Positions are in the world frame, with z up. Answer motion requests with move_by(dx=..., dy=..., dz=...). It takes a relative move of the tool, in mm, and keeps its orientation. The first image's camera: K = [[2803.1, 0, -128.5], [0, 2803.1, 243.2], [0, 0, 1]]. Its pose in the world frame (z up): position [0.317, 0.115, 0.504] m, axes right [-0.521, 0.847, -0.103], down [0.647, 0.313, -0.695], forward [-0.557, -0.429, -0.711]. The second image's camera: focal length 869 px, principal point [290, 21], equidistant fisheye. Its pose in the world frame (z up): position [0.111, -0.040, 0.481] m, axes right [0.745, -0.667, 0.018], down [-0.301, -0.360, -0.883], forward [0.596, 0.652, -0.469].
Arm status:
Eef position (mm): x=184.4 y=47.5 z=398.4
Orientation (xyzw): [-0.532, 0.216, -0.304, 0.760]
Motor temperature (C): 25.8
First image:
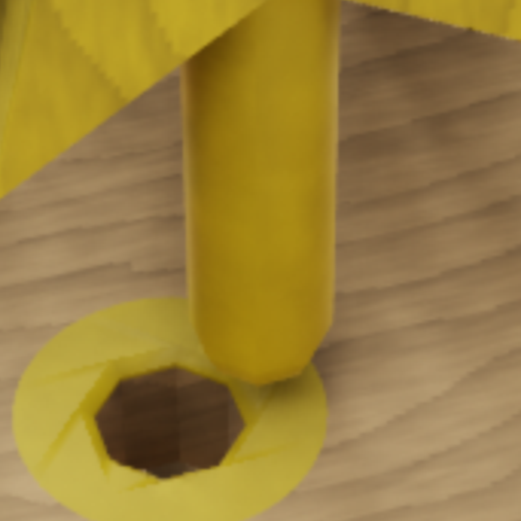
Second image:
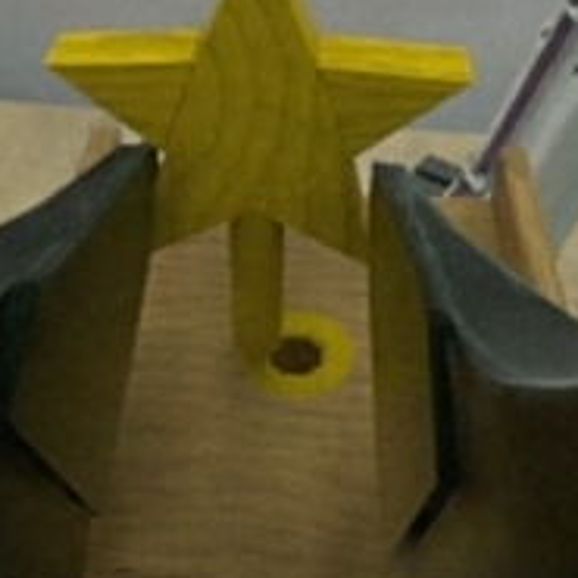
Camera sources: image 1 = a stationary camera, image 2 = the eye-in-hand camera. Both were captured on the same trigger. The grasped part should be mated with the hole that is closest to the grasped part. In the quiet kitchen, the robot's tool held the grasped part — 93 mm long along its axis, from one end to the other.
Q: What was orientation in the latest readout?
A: [-0.532, 0.216, -0.304, 0.760]
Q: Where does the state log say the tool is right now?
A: x=184.4 y=47.5 z=398.4
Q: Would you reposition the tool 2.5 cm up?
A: move_by(dx=0.0, dy=0.0, dz=25.0)
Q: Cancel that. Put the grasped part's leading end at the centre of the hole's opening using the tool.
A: move_by(dx=6.5, dy=-4.6, dz=-3.4)
